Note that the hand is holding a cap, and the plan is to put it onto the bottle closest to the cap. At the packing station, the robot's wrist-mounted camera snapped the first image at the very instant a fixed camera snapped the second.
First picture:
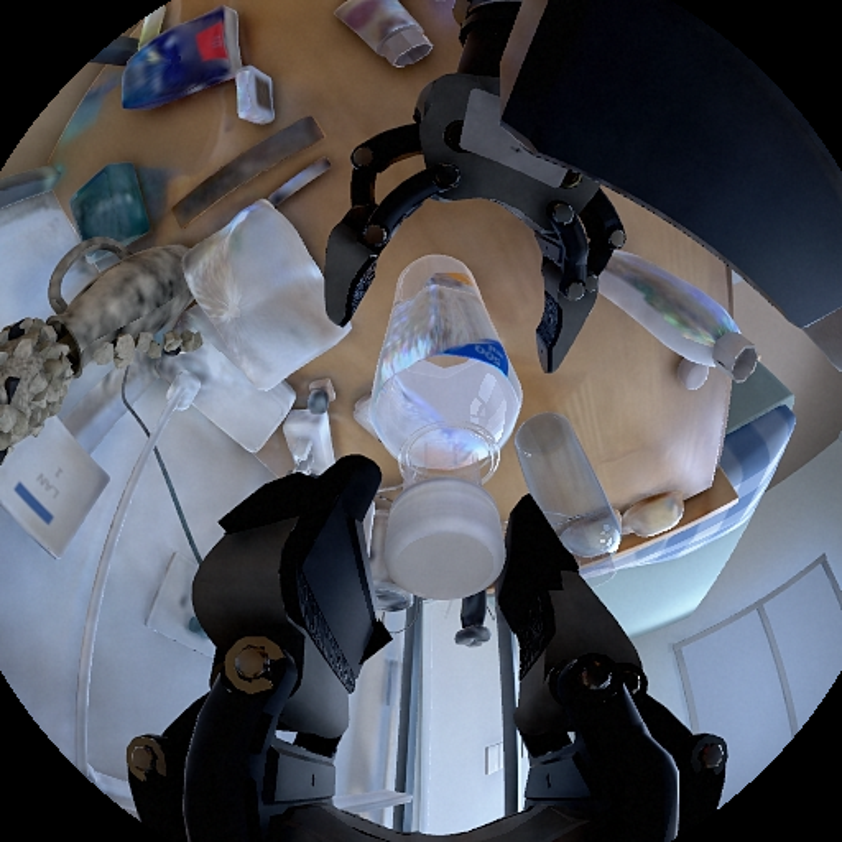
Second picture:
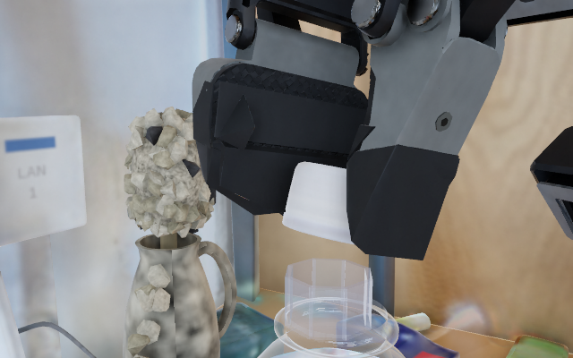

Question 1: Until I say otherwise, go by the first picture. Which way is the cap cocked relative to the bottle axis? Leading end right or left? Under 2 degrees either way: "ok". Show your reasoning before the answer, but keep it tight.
Leading end at [443, 520]
10 mm back along its center line: [444, 546]
If it were straight, that would be at [444, 552]
The difference has a component of 0.1 px left
At about 3.99 px/mm, that's 0.1 / 3.99 = 0.0 mm
Its back end leans asin(0.0 / 10) = 0° that way
Answer: ok
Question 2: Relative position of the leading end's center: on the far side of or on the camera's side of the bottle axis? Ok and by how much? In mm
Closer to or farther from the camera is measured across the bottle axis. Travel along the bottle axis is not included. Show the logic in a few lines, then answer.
The first picture: leading end at [443, 520], bottle at [443, 497]
The second picture: leading end at [336, 235], bottle at [328, 272]
Let g be the gap along the axis, d the offset away from the first picture's camera, and s the offset to the right in the first picture
s ≈ -0.1 mm
In the first picture it looks 6.2 mm out along the axis: 0.78 g + 0.62 d = 6.2
In the second picture it looks 9.9 mm out along the axis: 0.94 g - 0.23 d - 0.25 s = 9.9
Solving: g = 9.9 mm, d = -2.5 mm
Answer: Camera's side, 2.5 mm
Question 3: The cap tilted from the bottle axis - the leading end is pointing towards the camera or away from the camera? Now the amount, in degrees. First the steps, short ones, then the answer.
If it were straight, the cap would be seen about 55° from end-on
It's seen about 41° from end-on
Its back end leans 55 - 41 = 14° towards the camera, so its leading end points away from the camera
Answer: Away, 14 degrees
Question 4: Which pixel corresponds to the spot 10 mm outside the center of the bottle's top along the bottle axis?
[444, 525]
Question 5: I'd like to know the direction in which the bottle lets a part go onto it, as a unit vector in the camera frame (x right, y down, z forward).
[0.02, -0.62, 0.78]
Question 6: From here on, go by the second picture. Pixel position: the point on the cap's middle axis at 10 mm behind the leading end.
[343, 198]
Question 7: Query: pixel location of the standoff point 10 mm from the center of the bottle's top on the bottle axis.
[329, 236]
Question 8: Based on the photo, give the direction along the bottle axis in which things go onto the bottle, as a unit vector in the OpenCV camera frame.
[-0.01, 0.99, 0.17]
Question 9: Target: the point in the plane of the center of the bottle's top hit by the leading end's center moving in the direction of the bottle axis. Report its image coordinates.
[335, 270]
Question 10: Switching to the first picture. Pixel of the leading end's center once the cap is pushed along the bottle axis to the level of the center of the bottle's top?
[442, 492]
